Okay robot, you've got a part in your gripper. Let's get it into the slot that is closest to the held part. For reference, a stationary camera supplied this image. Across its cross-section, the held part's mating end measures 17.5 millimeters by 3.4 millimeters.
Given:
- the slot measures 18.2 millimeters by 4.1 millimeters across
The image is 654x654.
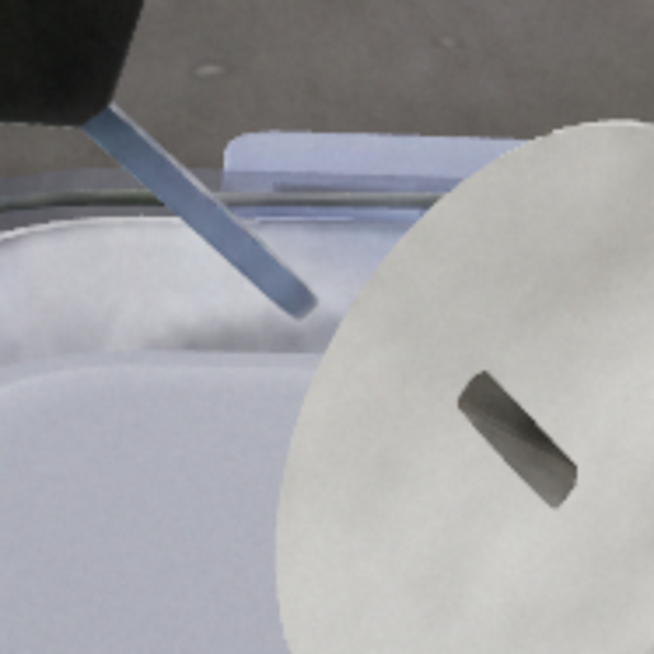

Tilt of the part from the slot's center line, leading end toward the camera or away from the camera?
away
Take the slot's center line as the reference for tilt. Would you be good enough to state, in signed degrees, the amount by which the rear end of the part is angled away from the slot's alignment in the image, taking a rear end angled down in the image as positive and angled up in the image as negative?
-9°
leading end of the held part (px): (290,289)
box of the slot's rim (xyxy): [452, 364, 584, 514]
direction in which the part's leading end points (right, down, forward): [0.53, 0.45, 0.72]
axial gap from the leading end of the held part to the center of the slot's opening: 27.5 mm
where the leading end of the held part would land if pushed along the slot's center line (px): (528,415)
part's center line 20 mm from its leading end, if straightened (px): (104,192)
